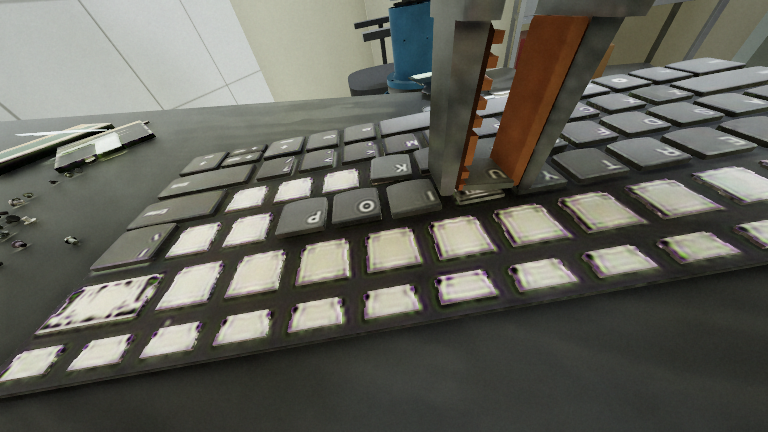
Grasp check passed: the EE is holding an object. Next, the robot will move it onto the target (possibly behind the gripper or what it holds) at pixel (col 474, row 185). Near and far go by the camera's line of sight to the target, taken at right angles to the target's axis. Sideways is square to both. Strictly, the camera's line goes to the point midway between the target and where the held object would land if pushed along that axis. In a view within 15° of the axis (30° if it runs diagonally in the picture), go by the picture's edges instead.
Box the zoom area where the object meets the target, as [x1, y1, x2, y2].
[430, 130, 530, 230]
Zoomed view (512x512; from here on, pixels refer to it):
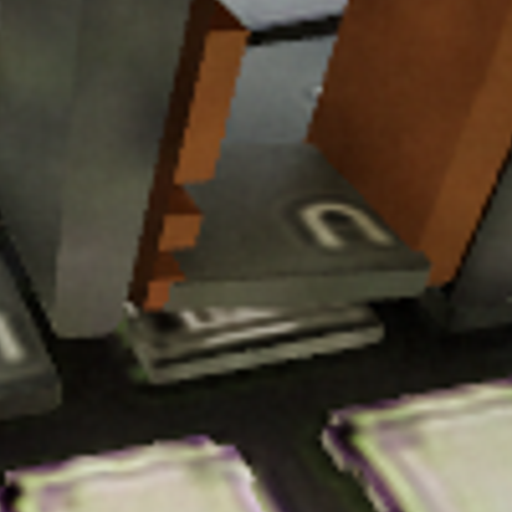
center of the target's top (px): (225, 283)
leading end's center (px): (243, 232)
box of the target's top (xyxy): [84, 206, 385, 370]
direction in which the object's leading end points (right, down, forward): [0.02, 0.75, 0.66]
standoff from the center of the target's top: 3.7 mm
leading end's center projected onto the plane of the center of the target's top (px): (235, 281)
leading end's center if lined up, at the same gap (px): (232, 233)
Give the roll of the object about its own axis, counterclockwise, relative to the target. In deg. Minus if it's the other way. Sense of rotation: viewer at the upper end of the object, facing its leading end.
-2
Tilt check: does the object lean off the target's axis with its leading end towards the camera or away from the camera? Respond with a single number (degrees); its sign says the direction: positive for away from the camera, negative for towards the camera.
-5
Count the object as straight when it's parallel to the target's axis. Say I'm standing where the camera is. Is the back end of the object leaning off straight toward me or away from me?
Away
